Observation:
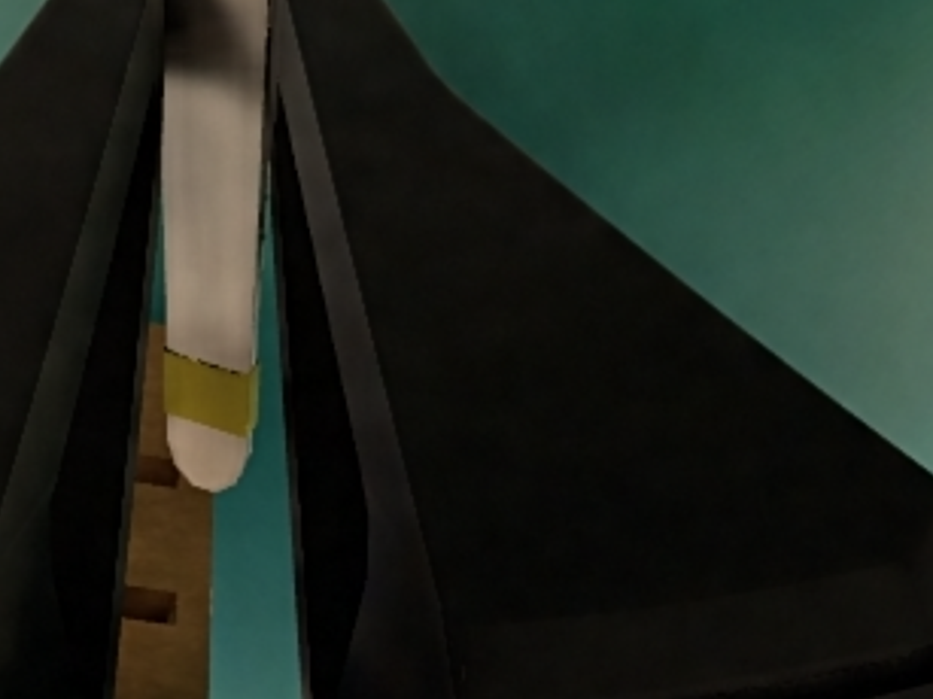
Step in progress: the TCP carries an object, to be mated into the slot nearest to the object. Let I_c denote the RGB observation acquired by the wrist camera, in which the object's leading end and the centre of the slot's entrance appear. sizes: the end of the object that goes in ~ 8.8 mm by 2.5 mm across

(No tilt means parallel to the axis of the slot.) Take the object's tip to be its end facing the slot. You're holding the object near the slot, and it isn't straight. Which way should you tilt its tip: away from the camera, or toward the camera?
toward

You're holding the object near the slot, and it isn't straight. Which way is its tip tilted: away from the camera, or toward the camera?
away

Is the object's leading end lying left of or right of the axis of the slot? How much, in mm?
right, 4.1 mm

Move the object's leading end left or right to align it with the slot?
left

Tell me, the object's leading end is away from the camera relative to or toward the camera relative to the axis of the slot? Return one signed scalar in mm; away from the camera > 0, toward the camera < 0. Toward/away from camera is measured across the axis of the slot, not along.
5.5

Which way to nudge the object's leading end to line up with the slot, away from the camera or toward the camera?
toward

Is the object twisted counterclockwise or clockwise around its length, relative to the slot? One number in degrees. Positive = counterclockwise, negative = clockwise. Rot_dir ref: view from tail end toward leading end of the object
-23

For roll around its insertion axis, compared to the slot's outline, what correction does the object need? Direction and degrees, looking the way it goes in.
Counterclockwise 23°

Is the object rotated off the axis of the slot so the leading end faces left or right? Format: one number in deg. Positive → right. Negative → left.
11

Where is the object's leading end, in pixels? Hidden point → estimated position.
[208, 482]

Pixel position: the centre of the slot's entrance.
[124, 601]

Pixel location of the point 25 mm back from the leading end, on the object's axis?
[209, 309]

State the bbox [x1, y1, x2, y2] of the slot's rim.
[69, 576, 178, 625]

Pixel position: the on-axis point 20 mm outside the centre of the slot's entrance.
[161, 487]

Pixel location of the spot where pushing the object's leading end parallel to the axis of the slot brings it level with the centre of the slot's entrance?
[174, 576]
